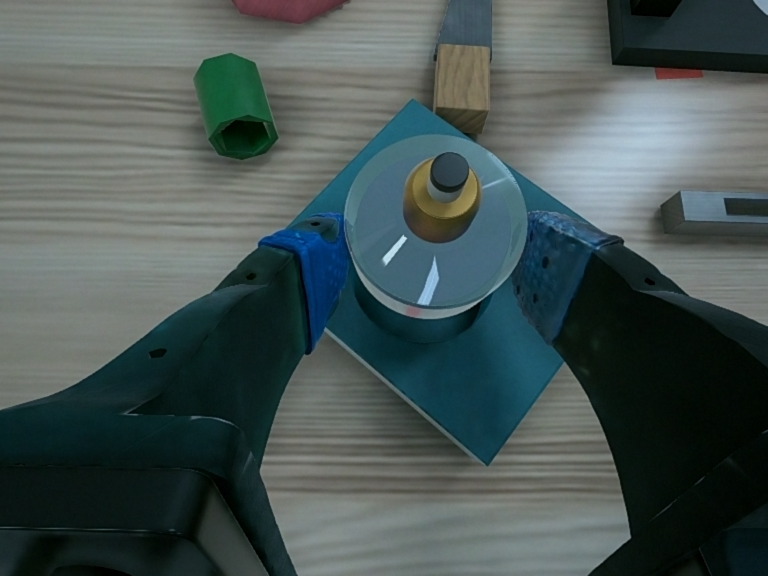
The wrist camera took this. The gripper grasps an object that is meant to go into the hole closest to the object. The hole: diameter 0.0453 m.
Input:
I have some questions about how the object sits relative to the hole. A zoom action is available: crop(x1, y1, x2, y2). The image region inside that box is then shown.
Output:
crop(270, 60, 630, 420)
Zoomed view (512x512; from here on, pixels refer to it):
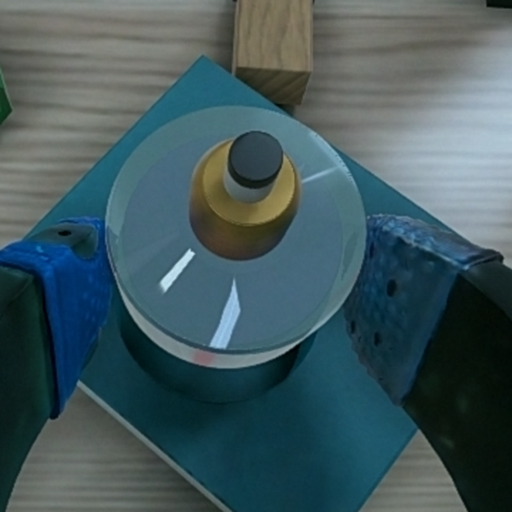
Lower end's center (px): (224, 260)
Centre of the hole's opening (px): (217, 299)
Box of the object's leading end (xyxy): [116, 158, 334, 368]
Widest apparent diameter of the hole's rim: 207 px
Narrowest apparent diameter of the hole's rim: 195 px
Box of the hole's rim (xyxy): [114, 206, 320, 401]
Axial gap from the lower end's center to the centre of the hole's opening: 13.8 mm
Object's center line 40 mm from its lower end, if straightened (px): (251, 153)
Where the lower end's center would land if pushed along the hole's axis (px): (219, 283)
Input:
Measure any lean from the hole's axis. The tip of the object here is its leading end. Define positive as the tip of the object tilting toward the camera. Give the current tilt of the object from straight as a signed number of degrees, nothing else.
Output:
-5.6
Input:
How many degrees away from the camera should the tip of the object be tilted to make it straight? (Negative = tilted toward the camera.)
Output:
-5.6°
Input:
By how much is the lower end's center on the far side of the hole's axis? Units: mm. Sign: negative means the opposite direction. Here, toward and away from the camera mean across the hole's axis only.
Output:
3.8
